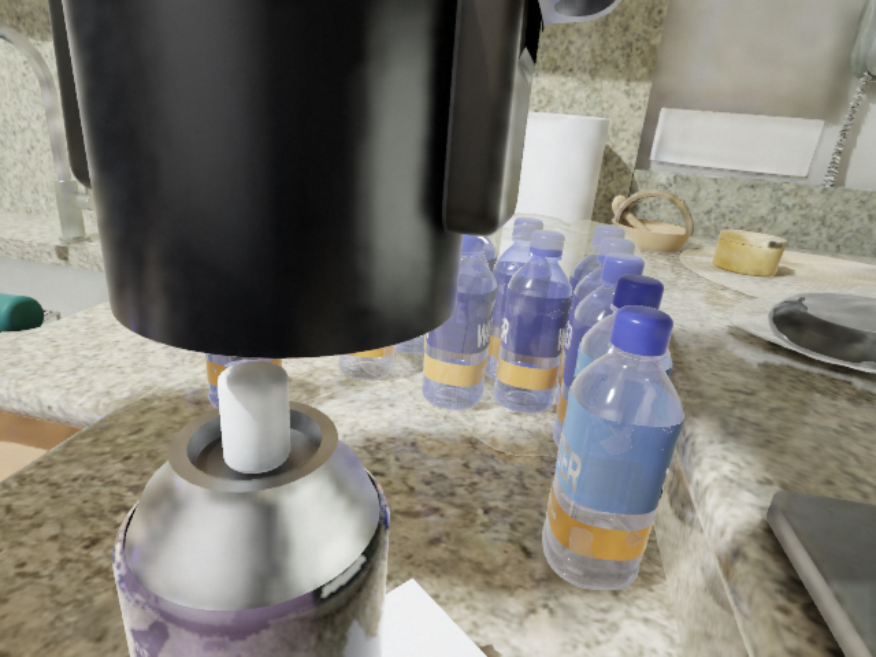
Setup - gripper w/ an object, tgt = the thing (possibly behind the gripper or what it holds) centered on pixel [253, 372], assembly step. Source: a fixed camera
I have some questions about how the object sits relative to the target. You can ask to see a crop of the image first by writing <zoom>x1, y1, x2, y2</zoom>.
<zoom>20, 40, 510, 530</zoom>
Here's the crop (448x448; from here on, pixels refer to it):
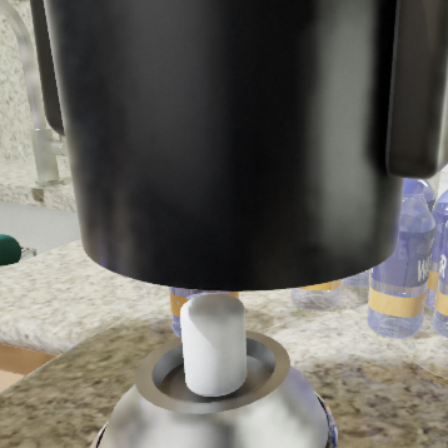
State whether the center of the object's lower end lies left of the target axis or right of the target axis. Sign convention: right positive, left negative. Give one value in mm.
7.5
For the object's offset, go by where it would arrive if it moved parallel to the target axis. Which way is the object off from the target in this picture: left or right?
right
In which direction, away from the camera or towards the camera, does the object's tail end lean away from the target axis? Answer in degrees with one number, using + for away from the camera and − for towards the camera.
0
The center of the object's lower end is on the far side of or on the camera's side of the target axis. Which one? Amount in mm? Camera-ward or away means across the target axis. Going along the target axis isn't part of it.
Camera's side, 5.9 mm
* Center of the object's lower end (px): (252, 230)
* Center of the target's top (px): (213, 304)
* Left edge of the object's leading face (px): (86, 232)
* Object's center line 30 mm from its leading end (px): (249, 43)
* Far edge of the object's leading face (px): (246, 194)
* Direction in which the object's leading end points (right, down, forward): [-0.08, 0.93, 0.37]
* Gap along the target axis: 17.0 mm
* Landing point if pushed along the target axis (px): (254, 316)
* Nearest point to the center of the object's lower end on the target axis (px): (208, 220)
